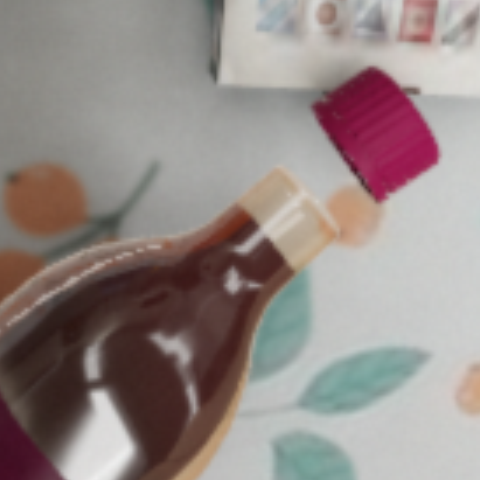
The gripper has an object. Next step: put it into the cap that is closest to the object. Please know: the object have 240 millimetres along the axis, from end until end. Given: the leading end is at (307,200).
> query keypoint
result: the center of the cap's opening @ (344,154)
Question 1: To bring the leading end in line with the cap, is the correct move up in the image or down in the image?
Up
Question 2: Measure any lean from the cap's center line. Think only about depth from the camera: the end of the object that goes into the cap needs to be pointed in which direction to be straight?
Toward the camera
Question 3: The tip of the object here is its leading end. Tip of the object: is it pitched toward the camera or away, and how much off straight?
Away, 13°
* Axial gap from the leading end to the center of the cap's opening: 14.7 mm
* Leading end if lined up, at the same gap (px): (297,187)
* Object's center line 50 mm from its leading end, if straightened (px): (158,307)
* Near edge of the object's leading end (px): (315,194)
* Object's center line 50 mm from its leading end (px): (165,332)
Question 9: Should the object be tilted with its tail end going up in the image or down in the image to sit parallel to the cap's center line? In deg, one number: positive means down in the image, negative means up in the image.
-7
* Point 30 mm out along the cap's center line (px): (248,222)
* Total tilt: 14 deg
